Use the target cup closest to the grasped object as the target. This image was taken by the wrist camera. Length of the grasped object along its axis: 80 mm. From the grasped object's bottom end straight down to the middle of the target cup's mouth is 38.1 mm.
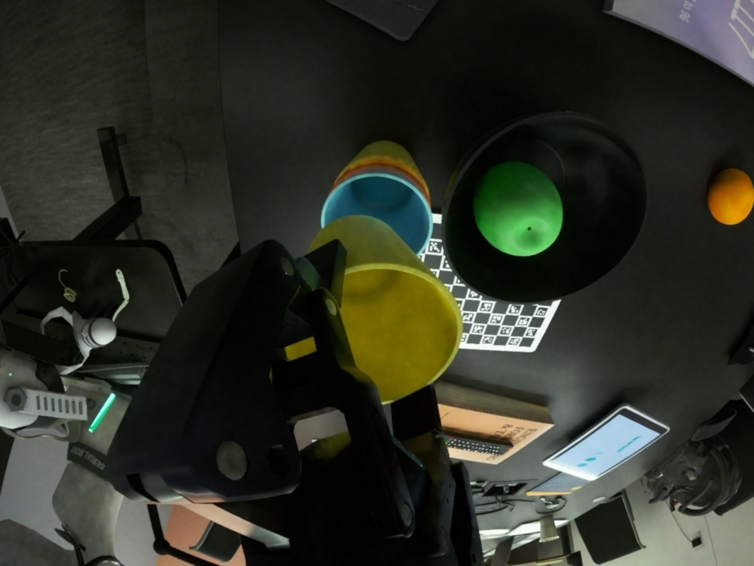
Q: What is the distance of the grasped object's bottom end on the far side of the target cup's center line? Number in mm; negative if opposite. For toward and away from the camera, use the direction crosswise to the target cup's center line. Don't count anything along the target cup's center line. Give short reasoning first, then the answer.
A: Leading end at (355,259), target cup at (376,225)
Gap along the axis ≈ 38.1 mm
Pushed straight in, it lands at (361,228)
Its miss has a component of 4.6 px farther from the camera
Scale that way ≈ 1.25 px/mm
Offset = 4.6 / 1.25 = 3.7 mm
=> 3.7
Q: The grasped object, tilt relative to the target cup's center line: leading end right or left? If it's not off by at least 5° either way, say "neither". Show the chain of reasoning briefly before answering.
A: Leading end at (355,259)
50 mm back along its center line: (365,305)
If it were straight, that would be at (344,316)
The difference has a component of 18.3 px right
At about 2.05 px/mm, that's 18.3 / 2.05 = 8.9 mm
Its rear end leans asin(8.9 / 50) = 10° that way, so its leading end points left
=> left
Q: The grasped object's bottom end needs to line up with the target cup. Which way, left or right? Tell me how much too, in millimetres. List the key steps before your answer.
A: Leading end at (355,259), target cup at (376,225)
Gap along the axis ≈ 38.1 mm
Pushed straight in, it lands at (361,228)
Its miss has a component of 14.1 px left
Scale that way ≈ 1.45 px/mm
Offset = 14.1 / 1.45 = 9.7 mm
=> right, 9.7 mm
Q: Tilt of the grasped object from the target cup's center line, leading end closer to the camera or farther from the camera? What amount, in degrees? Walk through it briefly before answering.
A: If it were straight, the grasped object would be seen about 35° from end-on
It's seen about 27° from end-on
Its rear end leans 35 - 27 = 8° closer to the camera, so its leading end points farther from the camera
=> farther, 8°
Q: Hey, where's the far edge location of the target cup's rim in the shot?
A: (369,268)
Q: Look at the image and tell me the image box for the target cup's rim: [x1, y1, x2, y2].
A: [324, 176, 429, 268]
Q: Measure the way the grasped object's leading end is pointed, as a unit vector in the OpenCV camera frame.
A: [-0.14, -0.51, 0.85]
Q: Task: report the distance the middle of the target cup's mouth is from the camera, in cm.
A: 24.3 cm
